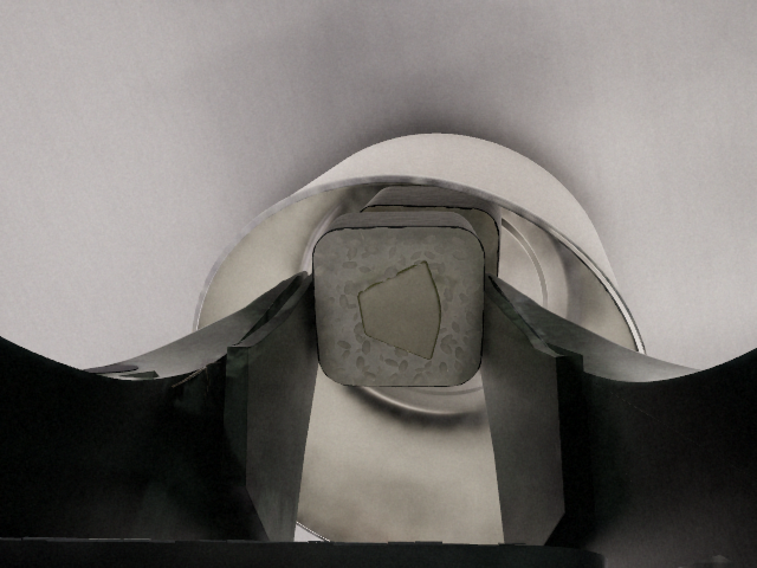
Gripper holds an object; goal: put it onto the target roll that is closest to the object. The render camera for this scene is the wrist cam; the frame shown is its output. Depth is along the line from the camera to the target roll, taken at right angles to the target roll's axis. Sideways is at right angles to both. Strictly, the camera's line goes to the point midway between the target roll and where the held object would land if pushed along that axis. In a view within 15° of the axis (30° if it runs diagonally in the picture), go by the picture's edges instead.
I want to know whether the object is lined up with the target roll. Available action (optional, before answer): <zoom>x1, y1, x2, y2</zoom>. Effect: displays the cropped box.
<zoom>230, 120, 550, 440</zoom>
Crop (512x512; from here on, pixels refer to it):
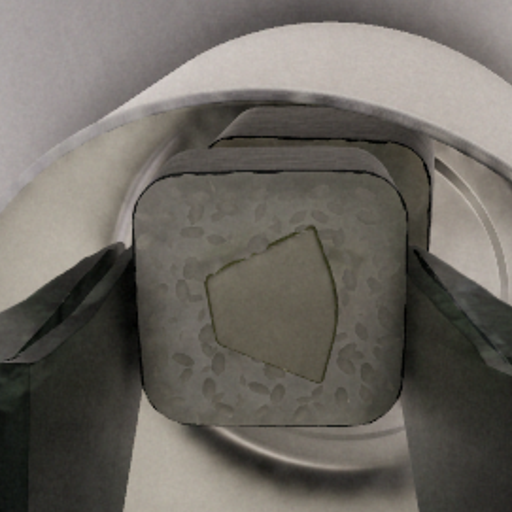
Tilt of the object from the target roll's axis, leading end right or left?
Left
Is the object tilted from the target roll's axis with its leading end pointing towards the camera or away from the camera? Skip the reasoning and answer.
Away
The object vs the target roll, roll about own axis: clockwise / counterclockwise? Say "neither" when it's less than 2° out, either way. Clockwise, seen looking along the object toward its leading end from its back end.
neither
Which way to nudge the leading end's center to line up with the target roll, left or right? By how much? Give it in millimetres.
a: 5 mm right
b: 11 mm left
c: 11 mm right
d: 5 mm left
a
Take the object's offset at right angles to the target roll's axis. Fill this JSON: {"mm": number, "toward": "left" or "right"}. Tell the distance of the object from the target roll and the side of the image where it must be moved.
{"mm": 5, "toward": "right"}
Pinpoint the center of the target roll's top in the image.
(308, 252)
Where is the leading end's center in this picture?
(272, 261)
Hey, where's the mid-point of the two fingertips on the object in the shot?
(270, 210)
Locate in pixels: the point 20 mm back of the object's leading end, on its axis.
(270, 298)
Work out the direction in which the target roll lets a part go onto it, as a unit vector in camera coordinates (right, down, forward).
[0.23, -0.39, 0.89]
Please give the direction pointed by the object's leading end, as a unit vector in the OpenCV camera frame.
[0.06, -0.29, 0.96]
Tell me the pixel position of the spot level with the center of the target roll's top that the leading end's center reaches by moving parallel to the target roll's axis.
(279, 248)
